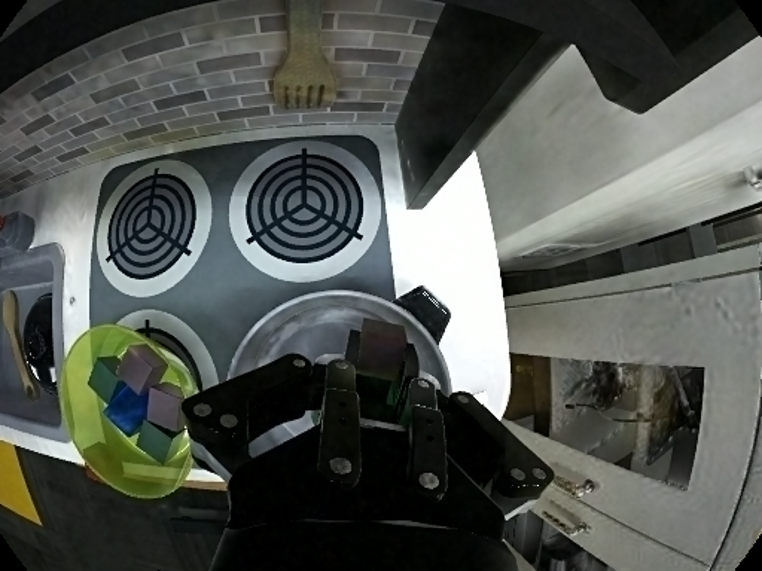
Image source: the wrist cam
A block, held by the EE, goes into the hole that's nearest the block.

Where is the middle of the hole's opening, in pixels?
[370, 388]
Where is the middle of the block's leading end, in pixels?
[375, 367]
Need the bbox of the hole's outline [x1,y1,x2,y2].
[345, 373, 393, 405]
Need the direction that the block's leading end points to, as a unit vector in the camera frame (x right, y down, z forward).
[-0.21, 0.96, 0.18]
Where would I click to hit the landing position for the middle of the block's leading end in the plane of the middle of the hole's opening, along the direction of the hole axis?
[372, 378]
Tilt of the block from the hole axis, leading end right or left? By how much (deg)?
0°
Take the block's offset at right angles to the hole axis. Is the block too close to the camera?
No.
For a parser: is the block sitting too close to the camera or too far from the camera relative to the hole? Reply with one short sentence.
It is too far from the camera.
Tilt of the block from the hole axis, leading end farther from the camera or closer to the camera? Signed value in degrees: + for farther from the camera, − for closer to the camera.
-3
